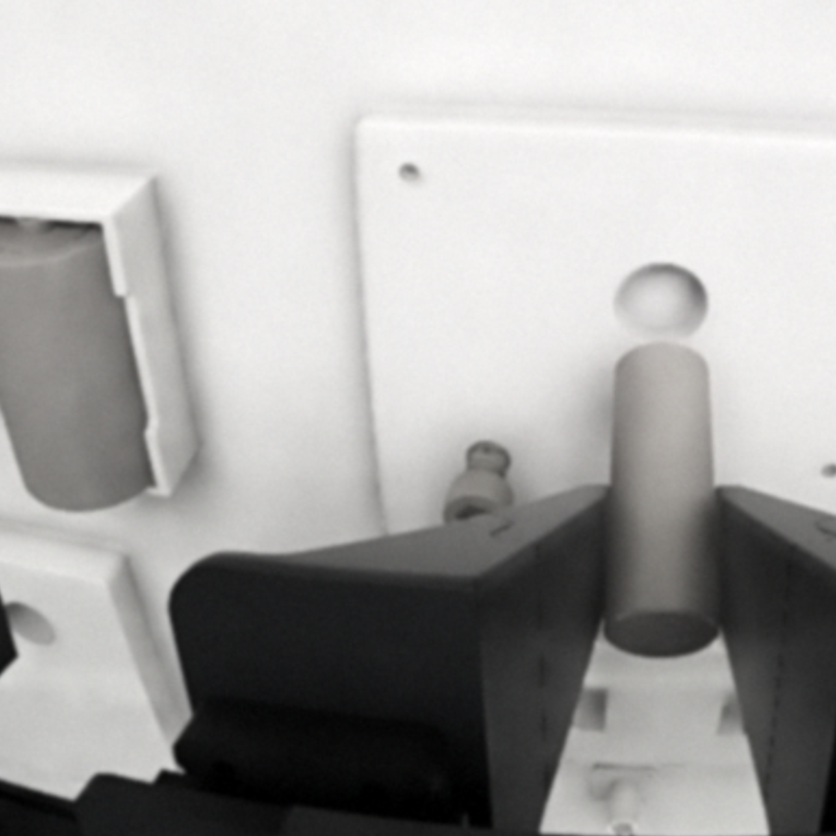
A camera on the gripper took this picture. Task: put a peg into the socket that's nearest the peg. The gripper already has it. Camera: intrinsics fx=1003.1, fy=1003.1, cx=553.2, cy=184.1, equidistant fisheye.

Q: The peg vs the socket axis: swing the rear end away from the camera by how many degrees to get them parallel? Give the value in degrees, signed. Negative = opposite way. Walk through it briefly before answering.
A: Leading end at (661, 372)
30 mm back along its center line: (662, 521)
If it were straight, that would be at (665, 484)
The difference has a component of 42.6 px further from the camera
At about 5.13 px/mm, that's 42.6 / 5.13 = 8.3 mm
Its rear end leans asin(8.3 / 30) = 16° that way, so its leading end points nearer to the camera
Final answer: -16
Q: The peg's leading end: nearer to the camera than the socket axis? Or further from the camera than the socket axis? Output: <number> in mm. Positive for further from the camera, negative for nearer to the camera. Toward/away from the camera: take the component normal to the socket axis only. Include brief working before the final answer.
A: Leading end at (661, 372), socket at (660, 305)
Gap along the axis ≈ 17.1 mm
Pushed straight in, it lands at (659, 321)
Its miss has a component of 15.8 px further from the camera
Scale that way ≈ 4.75 px/mm
Offset = 15.8 / 4.75 = 3.3 mm
Final answer: 3.3
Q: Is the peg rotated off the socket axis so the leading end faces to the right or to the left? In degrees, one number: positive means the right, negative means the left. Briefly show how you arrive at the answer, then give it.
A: Leading end at (661, 372)
30 mm back along its center line: (662, 521)
If it were straight, that would be at (665, 484)
The difference has a component of 4.9 px to the left
At about 6.84 px/mm, that's 4.9 / 6.84 = 0.7 mm
Its rear end leans asin(0.7 / 30) = 1° that way, so its leading end points to the right
Final answer: 1
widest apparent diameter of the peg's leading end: 95 px
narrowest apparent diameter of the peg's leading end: 62 px
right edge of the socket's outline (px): (708, 303)
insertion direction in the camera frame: [0.07, -0.38, 0.92]
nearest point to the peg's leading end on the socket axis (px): (663, 355)
